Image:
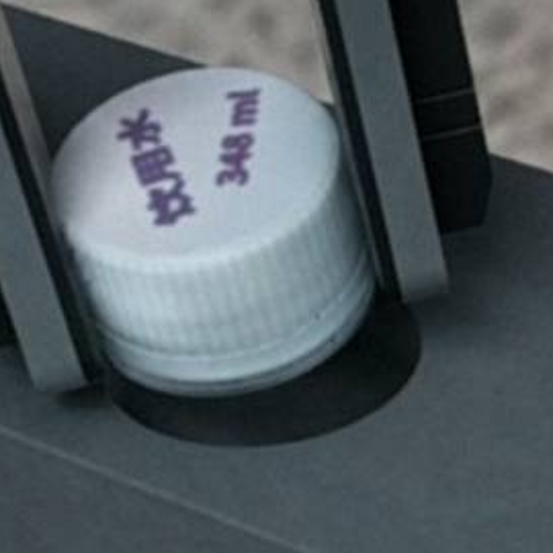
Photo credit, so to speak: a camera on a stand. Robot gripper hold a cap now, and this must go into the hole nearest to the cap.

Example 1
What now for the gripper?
Swing the cap's tail end 6 deg right and 10 deg away from the camera, pivoting on its leading end. Shift the cap 2.2 mm right and 1.6 mm toward the camera. Then guide it straight in.
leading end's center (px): [234, 290]
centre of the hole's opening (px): [261, 349]
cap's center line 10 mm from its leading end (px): [214, 222]
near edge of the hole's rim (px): [273, 445]
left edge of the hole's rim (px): [99, 368]
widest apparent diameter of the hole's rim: 323 px
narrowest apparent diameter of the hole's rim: 183 px
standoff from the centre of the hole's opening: 7.0 mm
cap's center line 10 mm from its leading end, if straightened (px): [224, 210]
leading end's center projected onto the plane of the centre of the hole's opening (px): [240, 343]
